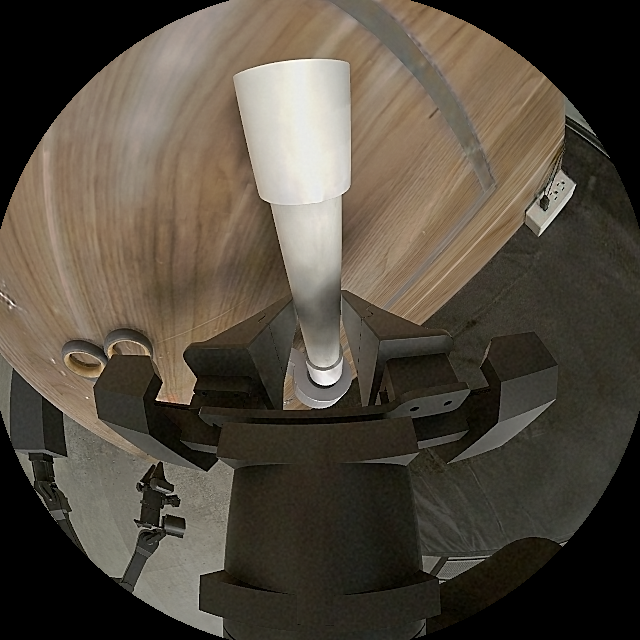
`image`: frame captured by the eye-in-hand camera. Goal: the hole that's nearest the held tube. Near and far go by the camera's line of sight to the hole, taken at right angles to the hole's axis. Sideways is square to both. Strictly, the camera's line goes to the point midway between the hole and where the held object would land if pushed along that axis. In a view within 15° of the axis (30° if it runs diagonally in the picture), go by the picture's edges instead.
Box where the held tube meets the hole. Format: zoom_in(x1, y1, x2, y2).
zoom_in(270, 290, 400, 420)
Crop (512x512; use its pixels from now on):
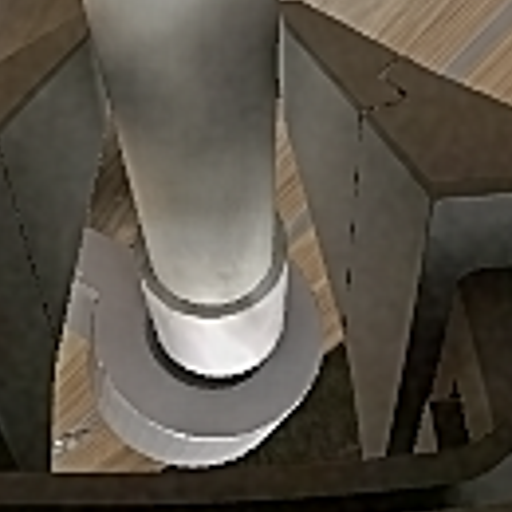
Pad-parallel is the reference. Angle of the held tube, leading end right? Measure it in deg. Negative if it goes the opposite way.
0
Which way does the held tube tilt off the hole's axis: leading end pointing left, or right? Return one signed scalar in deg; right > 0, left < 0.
11
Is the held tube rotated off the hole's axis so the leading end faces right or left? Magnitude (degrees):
right, 11°
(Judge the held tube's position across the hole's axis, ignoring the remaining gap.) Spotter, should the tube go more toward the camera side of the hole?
Yes
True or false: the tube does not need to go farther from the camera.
True
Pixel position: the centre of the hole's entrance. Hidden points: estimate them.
x=210, y=326
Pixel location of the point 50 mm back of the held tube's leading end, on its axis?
x=209, y=234
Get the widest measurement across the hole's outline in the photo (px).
132 px
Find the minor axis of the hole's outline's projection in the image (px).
122 px
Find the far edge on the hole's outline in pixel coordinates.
x=236, y=272
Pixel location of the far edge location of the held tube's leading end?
x=244, y=260
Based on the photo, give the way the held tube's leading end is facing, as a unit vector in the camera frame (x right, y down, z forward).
[0.06, 0.54, 0.84]
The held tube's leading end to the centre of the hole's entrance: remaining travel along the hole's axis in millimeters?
Hard to tell at this size: probably 0 to 7 mm. A closer look would help.
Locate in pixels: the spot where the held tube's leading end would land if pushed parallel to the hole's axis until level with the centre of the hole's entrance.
x=216, y=319
